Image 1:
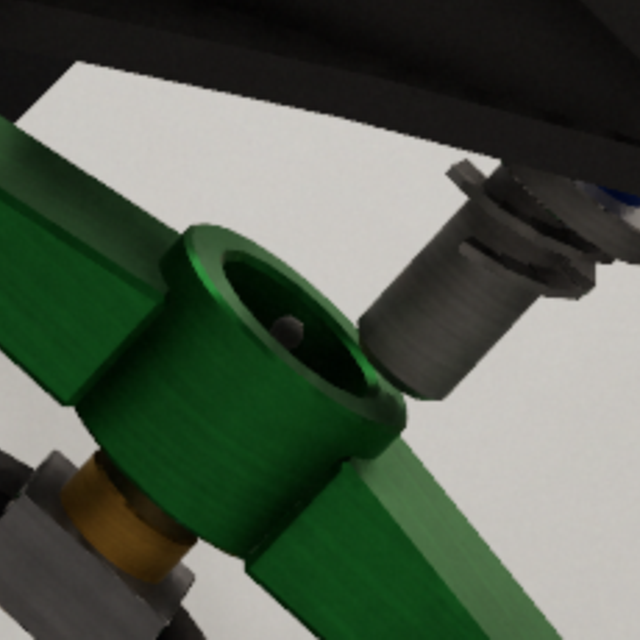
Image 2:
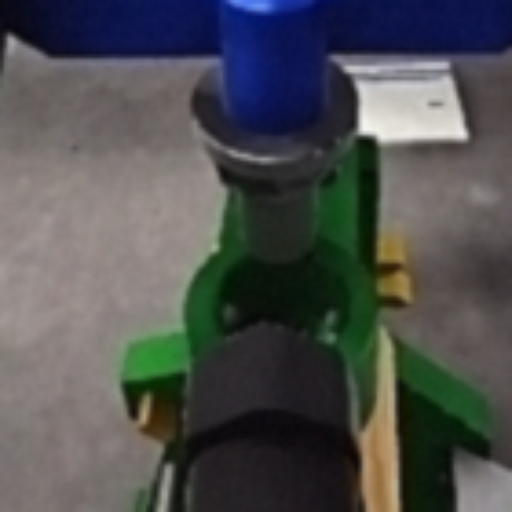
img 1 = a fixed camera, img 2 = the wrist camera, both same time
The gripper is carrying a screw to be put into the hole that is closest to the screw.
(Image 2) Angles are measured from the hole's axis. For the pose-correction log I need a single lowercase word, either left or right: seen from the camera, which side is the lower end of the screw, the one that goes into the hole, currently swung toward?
left
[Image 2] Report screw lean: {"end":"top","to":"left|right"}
{"end":"top","to":"right"}
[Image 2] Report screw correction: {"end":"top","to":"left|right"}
{"end":"top","to":"left"}
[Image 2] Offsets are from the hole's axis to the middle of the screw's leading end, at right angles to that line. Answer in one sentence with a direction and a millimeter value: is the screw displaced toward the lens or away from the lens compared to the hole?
It is displaced 10.0 mm away from the lens.
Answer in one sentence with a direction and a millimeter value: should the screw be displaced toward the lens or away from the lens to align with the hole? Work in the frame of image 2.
It should be displaced 10.0 mm toward the lens.
